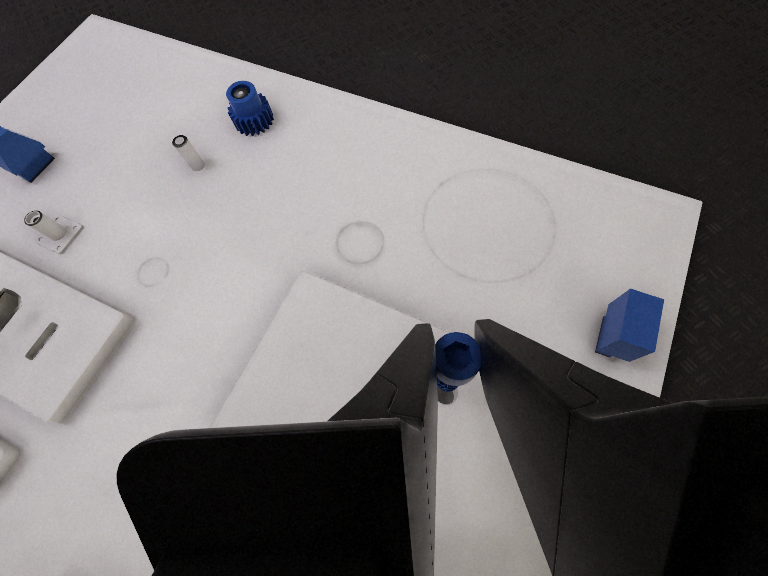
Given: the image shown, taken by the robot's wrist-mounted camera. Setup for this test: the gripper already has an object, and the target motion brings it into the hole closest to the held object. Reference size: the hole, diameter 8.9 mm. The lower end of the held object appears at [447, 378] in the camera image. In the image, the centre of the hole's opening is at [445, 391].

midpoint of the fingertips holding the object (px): [450, 339]
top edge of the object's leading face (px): [446, 365]
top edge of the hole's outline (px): [445, 379]
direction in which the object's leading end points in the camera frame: [0.05, 0.42, 0.91]

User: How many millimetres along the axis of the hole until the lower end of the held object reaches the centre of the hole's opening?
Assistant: Can't tell exactly when looking along the axis: roughly 20 to 36 mm. A side view would settle it.
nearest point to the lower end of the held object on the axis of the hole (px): [452, 381]
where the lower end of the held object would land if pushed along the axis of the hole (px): [441, 389]
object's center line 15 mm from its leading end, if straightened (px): [452, 370]

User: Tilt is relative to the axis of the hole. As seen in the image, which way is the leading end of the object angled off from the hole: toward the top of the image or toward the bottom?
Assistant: bottom

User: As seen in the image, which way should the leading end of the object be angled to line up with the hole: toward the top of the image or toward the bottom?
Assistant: top

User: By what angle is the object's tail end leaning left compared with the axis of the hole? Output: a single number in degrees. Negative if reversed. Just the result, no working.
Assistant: -1

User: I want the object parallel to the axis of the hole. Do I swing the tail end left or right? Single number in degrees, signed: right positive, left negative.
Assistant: -1

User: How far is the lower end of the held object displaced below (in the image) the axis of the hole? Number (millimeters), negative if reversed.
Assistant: -1.0

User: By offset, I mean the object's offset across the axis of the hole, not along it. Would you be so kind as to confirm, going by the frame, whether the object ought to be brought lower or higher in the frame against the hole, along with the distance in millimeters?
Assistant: Lower, 1.0 mm
